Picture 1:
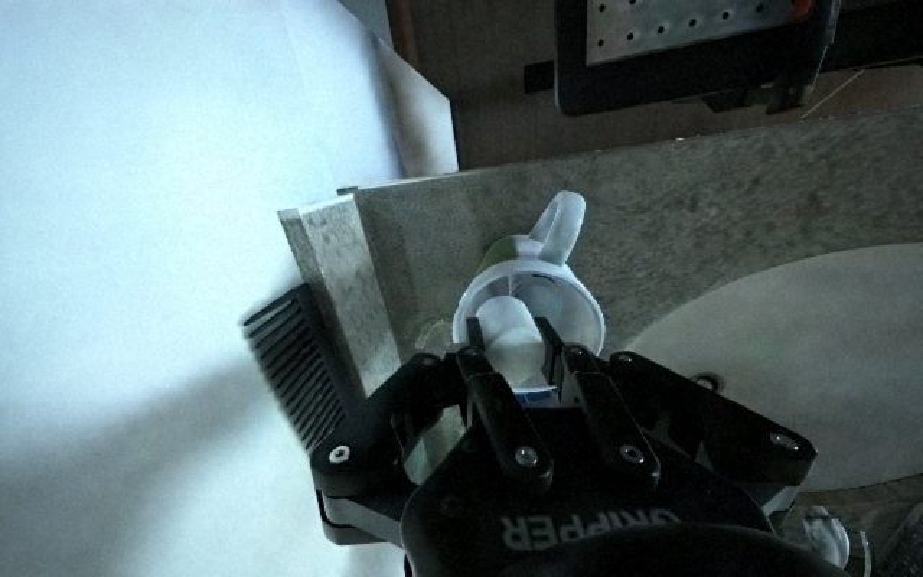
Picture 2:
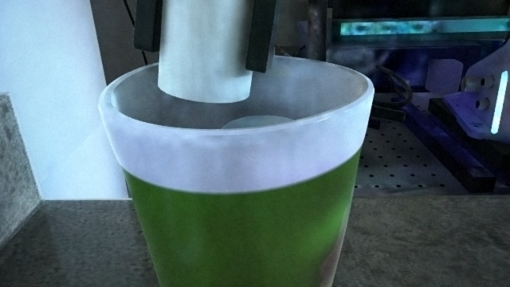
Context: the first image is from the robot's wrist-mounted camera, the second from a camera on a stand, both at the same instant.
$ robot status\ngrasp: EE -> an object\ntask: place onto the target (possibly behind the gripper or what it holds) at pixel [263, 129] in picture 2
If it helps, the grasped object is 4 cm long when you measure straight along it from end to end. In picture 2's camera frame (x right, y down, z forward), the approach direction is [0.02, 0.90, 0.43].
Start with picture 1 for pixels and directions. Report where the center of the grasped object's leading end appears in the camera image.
(501, 320)

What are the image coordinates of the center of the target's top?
(535, 307)

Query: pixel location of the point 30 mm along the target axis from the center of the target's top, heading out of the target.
(540, 333)

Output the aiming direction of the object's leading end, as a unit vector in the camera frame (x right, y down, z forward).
[-0.02, -0.37, 0.93]

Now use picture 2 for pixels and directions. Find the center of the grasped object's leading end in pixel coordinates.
(204, 88)

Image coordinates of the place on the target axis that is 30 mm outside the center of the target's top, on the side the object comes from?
(261, 53)

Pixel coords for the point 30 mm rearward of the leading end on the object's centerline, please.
(212, 6)

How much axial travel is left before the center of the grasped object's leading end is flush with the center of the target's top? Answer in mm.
16.6 mm

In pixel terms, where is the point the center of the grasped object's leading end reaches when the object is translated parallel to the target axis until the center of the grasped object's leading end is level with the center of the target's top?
(207, 128)

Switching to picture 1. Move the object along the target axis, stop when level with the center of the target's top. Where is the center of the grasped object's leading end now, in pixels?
(502, 307)

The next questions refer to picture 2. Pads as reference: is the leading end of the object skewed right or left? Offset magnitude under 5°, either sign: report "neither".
neither

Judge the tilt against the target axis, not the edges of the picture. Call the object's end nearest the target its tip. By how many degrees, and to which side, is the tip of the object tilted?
10° to the left

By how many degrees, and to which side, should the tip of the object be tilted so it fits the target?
10° to the right

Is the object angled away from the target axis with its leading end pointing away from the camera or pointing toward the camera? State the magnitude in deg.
toward, 2°

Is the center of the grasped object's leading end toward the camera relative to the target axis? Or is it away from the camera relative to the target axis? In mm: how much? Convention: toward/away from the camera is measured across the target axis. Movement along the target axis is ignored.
away, 3.4 mm

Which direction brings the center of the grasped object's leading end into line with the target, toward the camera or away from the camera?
toward

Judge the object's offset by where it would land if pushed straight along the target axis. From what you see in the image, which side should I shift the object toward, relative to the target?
The right

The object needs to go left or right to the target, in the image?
Right
